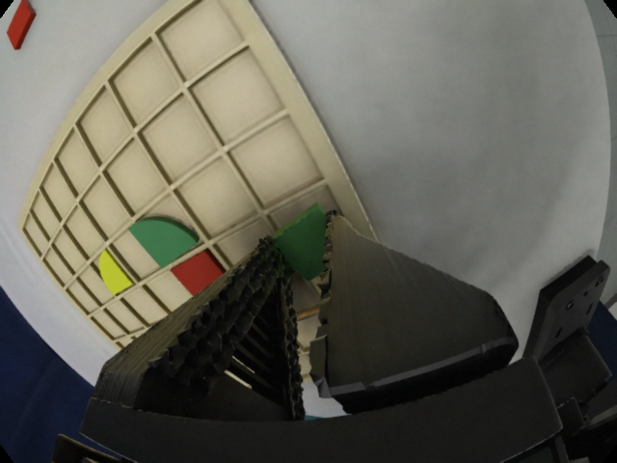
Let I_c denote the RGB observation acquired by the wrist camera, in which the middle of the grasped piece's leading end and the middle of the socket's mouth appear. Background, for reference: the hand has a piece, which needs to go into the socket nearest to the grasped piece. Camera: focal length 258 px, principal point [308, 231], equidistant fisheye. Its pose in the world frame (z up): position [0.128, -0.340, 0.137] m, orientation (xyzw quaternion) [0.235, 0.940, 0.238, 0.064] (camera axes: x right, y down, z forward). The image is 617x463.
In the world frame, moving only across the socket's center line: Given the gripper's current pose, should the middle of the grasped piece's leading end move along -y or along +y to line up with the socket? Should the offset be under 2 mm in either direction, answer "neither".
-y

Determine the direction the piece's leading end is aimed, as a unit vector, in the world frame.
[-0.04, -0.09, -1.00]

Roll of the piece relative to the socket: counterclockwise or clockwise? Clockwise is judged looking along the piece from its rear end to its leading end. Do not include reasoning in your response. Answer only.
counterclockwise

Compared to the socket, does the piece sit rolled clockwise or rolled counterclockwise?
counterclockwise

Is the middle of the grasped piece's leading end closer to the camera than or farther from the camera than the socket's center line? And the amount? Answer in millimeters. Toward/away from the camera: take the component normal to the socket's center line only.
4.2 mm farther

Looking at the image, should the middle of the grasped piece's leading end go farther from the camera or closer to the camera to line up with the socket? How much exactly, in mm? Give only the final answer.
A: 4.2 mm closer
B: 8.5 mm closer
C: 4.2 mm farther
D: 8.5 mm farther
A

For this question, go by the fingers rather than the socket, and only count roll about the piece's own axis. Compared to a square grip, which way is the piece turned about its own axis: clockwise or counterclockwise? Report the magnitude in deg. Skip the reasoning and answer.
18° counterclockwise

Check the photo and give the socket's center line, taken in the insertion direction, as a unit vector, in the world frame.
[0.00, 0.00, -1.00]

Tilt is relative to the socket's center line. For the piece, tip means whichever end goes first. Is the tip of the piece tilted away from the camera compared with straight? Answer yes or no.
no

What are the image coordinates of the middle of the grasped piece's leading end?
[312, 241]

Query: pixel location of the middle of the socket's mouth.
[312, 228]

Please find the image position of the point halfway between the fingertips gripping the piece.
[308, 238]

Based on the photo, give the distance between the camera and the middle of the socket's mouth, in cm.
10.5 cm

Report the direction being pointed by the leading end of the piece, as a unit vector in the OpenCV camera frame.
[0.00, -0.56, 0.83]

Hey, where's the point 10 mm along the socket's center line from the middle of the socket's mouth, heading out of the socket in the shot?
[312, 240]

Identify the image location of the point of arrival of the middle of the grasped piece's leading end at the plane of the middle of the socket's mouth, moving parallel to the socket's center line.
[312, 237]
